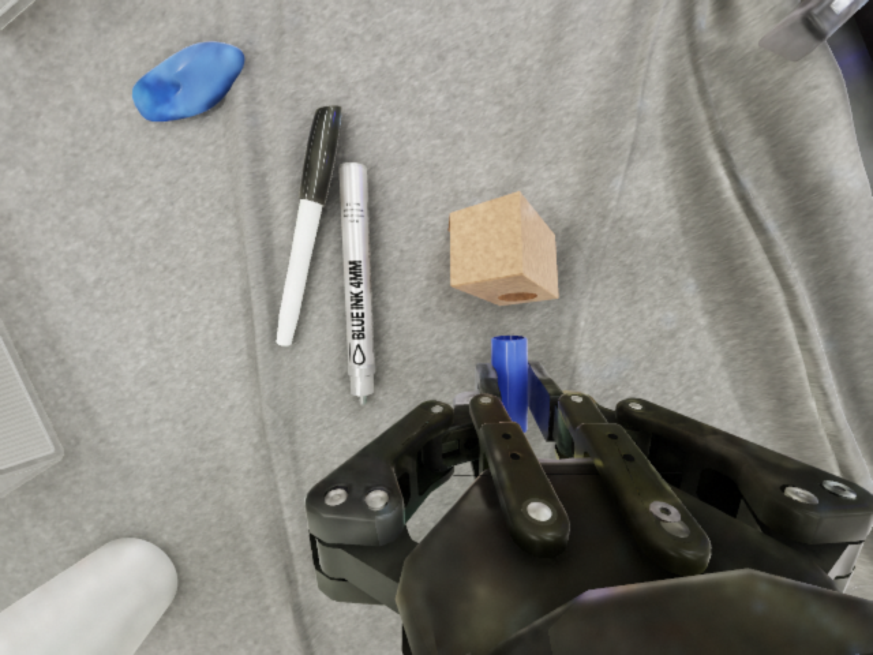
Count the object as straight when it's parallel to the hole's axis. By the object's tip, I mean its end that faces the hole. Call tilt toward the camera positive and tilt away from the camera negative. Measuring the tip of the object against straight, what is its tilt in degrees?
+14°
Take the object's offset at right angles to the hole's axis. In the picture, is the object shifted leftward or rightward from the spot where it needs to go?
It's shifted leftward.
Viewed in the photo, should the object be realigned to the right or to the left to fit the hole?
Right
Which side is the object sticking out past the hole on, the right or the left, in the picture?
left
